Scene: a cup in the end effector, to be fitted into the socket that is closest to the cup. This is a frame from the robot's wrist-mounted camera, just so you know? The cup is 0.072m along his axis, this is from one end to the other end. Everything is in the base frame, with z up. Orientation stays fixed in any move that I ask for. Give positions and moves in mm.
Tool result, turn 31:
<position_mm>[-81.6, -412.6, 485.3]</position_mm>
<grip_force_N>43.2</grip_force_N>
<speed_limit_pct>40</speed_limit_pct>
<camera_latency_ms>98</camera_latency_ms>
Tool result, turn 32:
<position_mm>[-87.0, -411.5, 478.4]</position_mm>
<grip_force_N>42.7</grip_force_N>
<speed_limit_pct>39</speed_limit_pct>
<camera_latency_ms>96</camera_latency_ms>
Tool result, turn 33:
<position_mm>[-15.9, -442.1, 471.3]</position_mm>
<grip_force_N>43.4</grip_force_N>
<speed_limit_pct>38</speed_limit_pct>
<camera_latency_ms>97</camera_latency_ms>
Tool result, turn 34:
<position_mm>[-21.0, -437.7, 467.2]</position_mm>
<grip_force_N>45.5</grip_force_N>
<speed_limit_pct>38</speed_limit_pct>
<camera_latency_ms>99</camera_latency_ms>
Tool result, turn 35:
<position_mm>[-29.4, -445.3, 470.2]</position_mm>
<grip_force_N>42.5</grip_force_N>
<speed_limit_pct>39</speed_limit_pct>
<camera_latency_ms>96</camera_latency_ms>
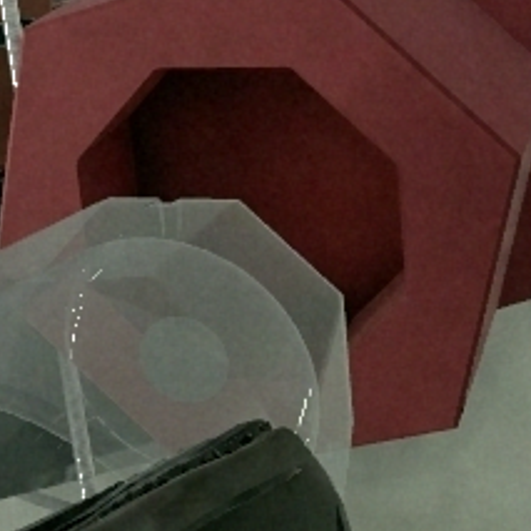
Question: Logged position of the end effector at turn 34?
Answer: [-21.0, -437.7, 467.2]
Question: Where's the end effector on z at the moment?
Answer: 470.2
